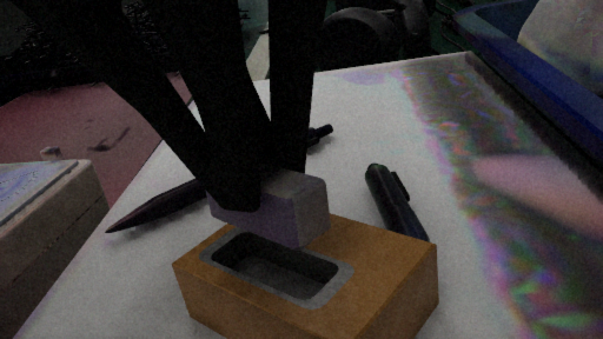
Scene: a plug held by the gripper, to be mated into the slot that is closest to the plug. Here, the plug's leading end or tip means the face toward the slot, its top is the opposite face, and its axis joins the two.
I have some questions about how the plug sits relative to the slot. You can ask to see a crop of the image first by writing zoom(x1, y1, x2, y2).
zoom(130, 99, 370, 339)
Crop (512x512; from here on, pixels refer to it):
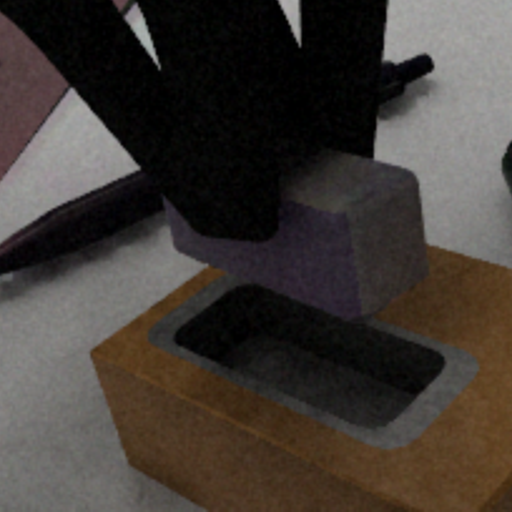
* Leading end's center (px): (296, 270)
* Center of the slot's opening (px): (302, 348)
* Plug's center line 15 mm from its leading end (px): (279, 167)
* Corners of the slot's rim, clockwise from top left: (164, 339), (243, 279), (455, 357), (378, 435)
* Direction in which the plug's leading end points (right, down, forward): [0.13, 0.92, 0.36]
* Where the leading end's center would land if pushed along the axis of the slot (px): (309, 327)

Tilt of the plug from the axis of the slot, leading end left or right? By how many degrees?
Left, 2.9°

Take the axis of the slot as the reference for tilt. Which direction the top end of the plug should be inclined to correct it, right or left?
It should be inclined to the left.

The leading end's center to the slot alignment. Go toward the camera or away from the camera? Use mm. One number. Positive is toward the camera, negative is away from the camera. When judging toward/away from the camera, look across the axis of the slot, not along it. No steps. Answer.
4.2

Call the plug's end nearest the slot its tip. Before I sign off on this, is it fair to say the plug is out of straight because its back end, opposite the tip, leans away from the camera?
Yes

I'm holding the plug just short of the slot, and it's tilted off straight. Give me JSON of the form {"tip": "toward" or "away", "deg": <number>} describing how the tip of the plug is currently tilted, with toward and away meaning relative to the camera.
{"tip": "toward", "deg": 5.3}

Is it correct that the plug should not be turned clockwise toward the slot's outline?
Yes

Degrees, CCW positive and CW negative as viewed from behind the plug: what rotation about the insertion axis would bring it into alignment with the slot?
4.1°

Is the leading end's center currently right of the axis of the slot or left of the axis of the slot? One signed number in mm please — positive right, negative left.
1.6

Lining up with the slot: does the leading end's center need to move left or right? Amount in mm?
Left, 1.6 mm
